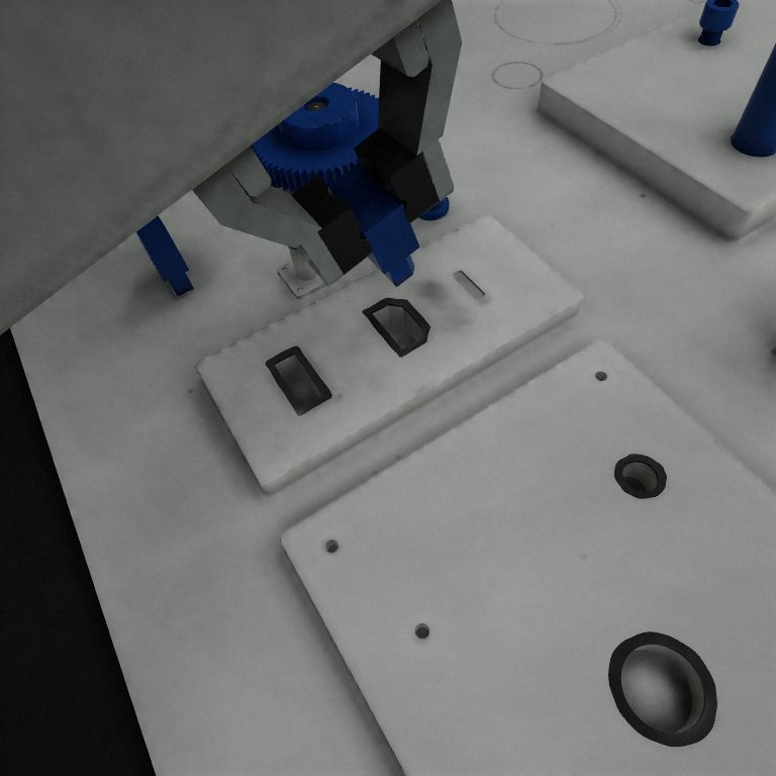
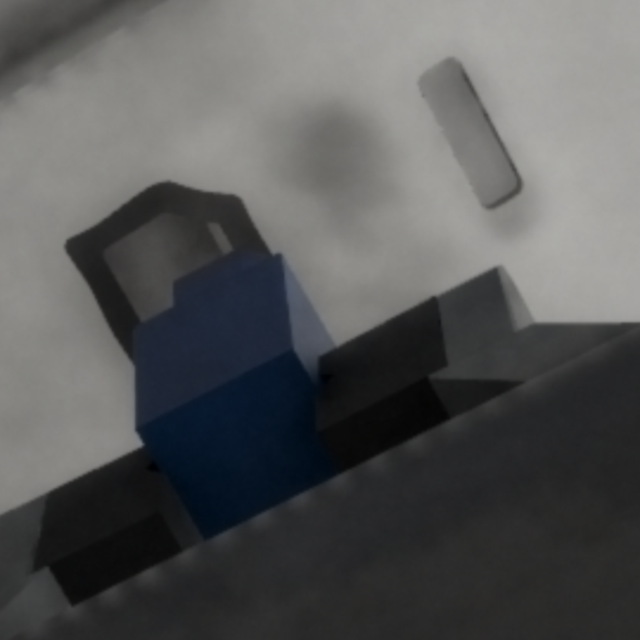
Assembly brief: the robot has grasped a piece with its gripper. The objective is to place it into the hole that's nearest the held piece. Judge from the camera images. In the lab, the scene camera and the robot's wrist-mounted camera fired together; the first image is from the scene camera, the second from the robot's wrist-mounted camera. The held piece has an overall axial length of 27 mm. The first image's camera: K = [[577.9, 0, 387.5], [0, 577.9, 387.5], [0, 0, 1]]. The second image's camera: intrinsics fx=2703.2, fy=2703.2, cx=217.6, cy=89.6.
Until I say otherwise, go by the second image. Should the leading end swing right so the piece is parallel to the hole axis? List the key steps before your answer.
Leading end at [270, 347]
20 mm back along its center line: [283, 466]
If it were straight, that would be at [348, 434]
The difference has a component of 62.5 px left
At about 13.88 px/mm, that's 62.5 / 13.88 = 4.5 mm
Its rear end leans asin(4.5 / 20) = 13° that way, so its leading end points right
Answer: no
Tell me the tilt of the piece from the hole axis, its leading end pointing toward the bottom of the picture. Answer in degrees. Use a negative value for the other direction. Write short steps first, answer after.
Leading end at [270, 347]
20 mm back along its center line: [283, 466]
If it were straight, that would be at [348, 434]
The difference has a component of 29.3 px toward the bottom of the picture
At about 13.66 px/mm, that's 29.3 / 13.66 = 2.1 mm
Its rear end leans asin(2.1 / 20) = 6° that way, so its leading end points toward the top of the picture
Answer: -6
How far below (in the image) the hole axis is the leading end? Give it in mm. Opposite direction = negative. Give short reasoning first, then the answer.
Leading end at [270, 347], hole at [201, 310]
Gap along the axis ≈ 23.1 mm
Pushed straight in, it lands at [196, 265]
Its miss has a component of 44.6 px toward the top of the picture
Scale that way ≈ 11.35 px/mm
Offset = 44.6 / 11.35 = 3.9 mm
Answer: -3.9
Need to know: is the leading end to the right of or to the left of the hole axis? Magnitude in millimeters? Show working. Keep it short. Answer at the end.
Leading end at [270, 347], hole at [201, 310]
Gap along the axis ≈ 23.1 mm
Pushed straight in, it lands at [196, 265]
Its miss has a component of 5.1 px left
Scale that way ≈ 11.49 px/mm
Offset = 5.1 / 11.49 = 0.4 mm
Answer: left, 0.4 mm
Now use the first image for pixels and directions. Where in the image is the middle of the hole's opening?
[399, 323]
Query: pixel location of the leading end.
[391, 262]
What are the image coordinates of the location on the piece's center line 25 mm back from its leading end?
[363, 202]
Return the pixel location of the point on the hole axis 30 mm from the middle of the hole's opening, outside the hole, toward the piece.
[392, 254]
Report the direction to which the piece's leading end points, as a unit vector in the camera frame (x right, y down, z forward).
[0.29, 0.42, 0.86]
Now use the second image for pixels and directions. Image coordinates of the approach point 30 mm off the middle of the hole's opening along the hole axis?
[301, 425]
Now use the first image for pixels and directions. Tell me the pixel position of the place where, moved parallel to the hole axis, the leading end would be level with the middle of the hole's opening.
[397, 314]
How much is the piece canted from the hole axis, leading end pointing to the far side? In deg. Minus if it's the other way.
6
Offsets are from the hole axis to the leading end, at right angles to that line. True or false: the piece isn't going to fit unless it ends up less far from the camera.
True
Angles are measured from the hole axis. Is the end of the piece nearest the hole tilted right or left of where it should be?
right
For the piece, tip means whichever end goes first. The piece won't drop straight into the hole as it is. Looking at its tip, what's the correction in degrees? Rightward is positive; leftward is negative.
-13°
